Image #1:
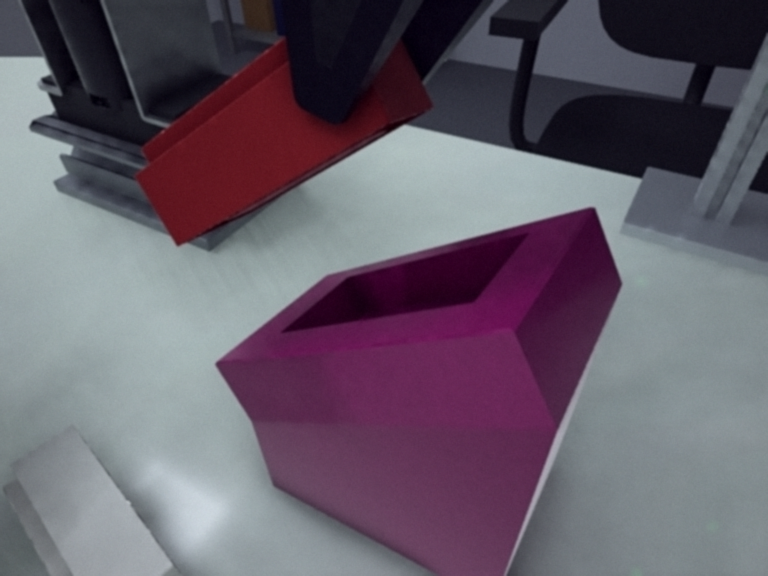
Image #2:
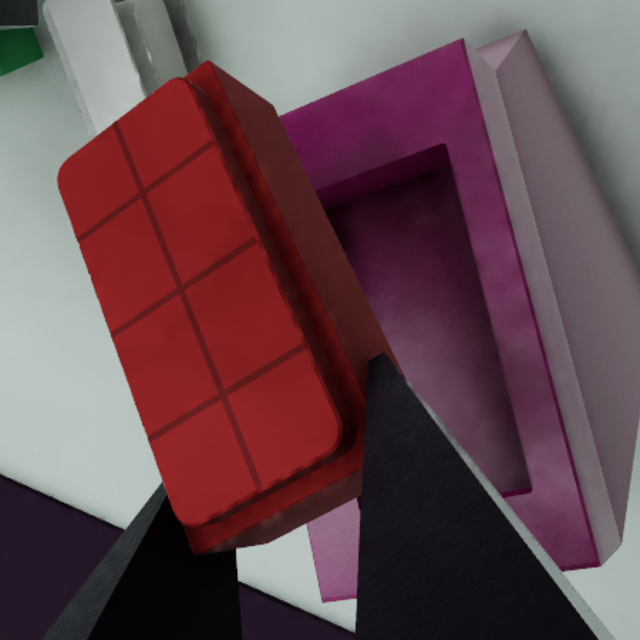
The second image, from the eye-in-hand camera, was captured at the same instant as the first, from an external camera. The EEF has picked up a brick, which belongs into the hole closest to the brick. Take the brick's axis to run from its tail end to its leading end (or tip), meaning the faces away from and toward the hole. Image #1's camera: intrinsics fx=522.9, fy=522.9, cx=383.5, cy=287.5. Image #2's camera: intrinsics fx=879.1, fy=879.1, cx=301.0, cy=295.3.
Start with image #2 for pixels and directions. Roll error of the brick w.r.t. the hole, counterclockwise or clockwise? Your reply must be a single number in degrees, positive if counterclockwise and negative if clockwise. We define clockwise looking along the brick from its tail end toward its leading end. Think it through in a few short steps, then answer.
Across its leading end, its midline runs from x=199, y=155 to x=349, y=501
Matched to the hole, that would run from x=239, y=133 to x=301, y=517
So it's rolled about 15° counterclockwise
Final answer: 15
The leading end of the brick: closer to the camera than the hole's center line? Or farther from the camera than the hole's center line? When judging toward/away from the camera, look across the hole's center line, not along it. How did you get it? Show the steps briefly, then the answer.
Image #2: leading end at x=268, y=314, hole at x=403, y=333
Image #1: leading end at x=303, y=178, hole at x=395, y=286
Let g be the gap along the axis, d the offset away from image #2's camera, and s the offset downward in image #2
s ≈ -0.8 mm
In image #2 it looks 21.5 mm out along the axis: 0.38 g + 0.93 d + 0.01 s = 21.5
In image #1 it looks 33.0 mm out along the axis: 0.96 g - 0.13 d - 0.25 s = 33.0
Solving: g = 35.3 mm, d = 8.7 mm
Final answer: Farther
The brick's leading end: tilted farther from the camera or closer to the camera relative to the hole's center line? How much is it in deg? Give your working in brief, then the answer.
Leading end at x=268, y=314
20 mm back along its center line: x=197, y=293
If it were straight, that would be at x=194, y=305
The difference has a component of 1.6 px closer to the camera
At about 5.88 px/mm, that's 1.6 / 5.88 = 0.3 mm
Its tail end leans asin(0.3 / 20) = 1° that way, so its leading end points farther from the camera
Final answer: Farther, 1 degree
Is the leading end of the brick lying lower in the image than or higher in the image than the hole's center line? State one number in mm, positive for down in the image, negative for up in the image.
-0.8
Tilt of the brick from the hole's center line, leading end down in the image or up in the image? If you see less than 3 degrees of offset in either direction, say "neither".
Down
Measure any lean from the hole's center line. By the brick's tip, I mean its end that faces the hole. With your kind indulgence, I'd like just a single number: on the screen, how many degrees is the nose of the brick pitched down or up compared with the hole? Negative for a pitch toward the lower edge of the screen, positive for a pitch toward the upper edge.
-5°
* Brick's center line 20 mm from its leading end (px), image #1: x=261, y=100
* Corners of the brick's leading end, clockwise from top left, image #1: x=176, y=247, x=389, y=122, x=435, y=107, x=249, y=213
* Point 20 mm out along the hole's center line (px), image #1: x=361, y=219
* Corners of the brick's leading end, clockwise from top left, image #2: x=131, y=204, x=272, y=102, x=442, y=453, x=264, y=545
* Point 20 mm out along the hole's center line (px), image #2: x=358, y=328
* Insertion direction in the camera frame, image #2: [0.48, 0.08, 0.87]
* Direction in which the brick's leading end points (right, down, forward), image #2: [0.46, 0.16, 0.87]
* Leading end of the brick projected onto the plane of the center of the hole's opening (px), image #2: x=362, y=324
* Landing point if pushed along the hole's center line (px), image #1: x=369, y=303
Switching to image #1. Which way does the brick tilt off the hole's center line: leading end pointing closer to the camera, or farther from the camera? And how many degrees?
Closer, 5 degrees
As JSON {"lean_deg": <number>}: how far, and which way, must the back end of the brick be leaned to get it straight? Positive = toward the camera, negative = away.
{"lean_deg": 5}
